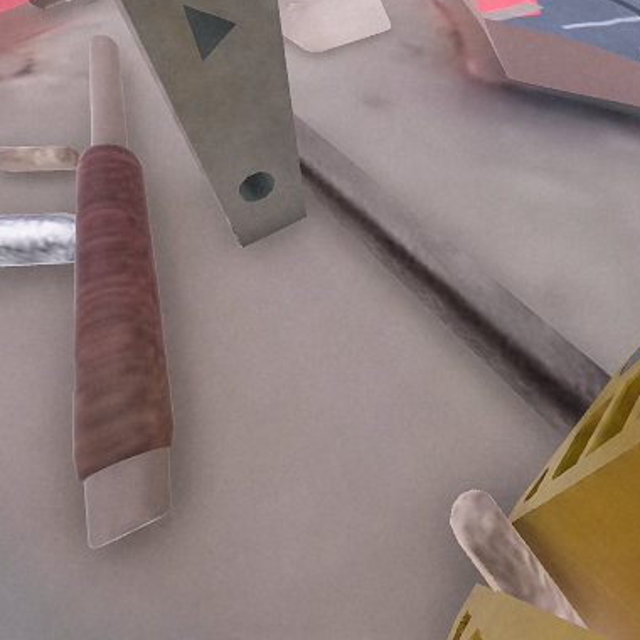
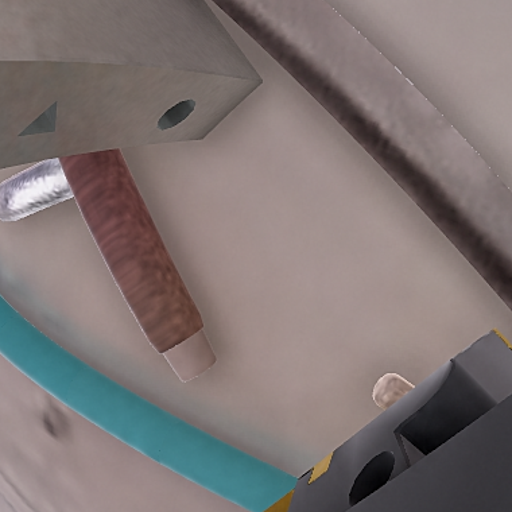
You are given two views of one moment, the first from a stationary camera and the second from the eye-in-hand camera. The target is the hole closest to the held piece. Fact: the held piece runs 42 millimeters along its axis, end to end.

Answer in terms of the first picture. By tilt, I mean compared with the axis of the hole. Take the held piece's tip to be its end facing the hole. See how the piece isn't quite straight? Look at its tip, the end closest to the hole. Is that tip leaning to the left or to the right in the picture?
Left

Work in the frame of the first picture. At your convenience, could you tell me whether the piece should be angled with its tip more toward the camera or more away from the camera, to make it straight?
Away

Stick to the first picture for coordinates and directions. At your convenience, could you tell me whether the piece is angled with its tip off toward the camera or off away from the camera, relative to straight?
Toward

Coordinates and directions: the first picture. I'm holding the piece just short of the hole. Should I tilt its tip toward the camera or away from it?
Away from the camera.

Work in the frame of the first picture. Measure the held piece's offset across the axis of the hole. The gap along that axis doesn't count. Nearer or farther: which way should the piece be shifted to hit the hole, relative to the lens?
Nearer
